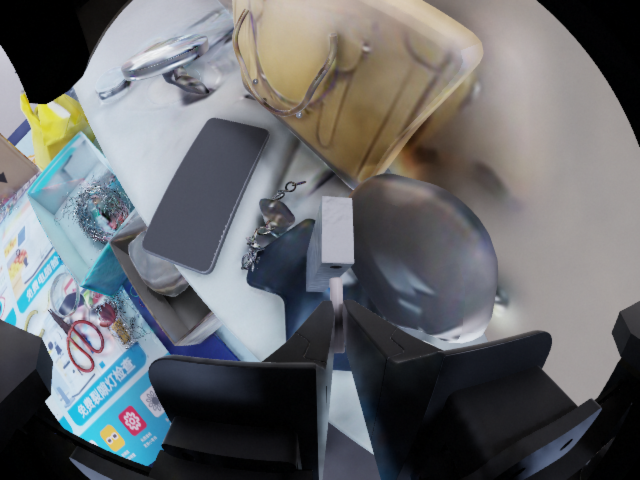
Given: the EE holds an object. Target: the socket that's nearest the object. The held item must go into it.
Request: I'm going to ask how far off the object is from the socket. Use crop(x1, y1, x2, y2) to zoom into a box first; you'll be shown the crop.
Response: crop(270, 230, 390, 350)
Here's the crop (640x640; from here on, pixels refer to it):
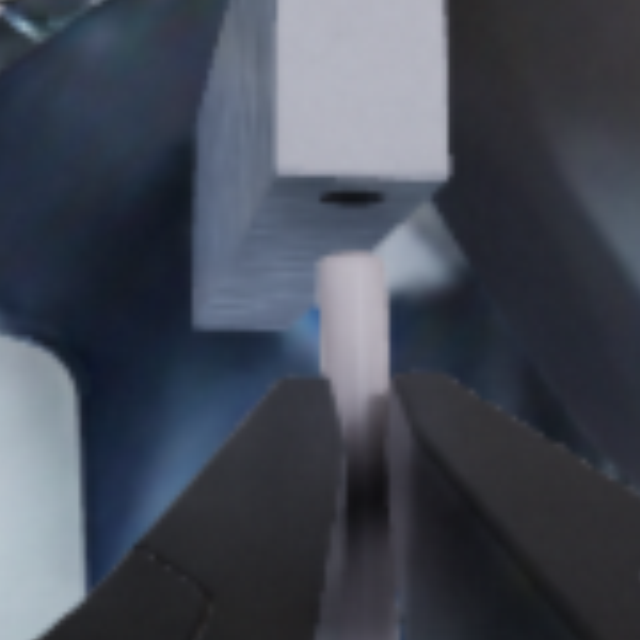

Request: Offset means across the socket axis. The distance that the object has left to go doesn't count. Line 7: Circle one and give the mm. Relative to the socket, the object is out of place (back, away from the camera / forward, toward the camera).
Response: Forward, toward the camera, 5.1 mm

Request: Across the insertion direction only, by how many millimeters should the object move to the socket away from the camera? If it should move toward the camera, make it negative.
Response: +5.1 mm

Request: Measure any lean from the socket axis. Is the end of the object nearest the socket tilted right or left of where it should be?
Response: left

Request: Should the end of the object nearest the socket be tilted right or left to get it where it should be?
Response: right

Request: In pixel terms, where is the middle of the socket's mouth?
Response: (353,198)

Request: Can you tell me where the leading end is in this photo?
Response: (351,259)

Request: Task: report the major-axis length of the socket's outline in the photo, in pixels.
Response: 71 px

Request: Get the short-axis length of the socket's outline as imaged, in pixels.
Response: 15 px

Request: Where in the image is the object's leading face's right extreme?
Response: (385,257)

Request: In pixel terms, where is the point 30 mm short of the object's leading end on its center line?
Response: (362,622)

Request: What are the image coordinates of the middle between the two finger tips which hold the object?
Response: (349,438)

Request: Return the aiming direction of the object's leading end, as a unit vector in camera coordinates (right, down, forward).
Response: [-0.01, -0.92, 0.40]

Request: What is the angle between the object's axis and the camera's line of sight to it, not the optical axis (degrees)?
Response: 75°

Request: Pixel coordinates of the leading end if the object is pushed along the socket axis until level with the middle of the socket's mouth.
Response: (351,185)
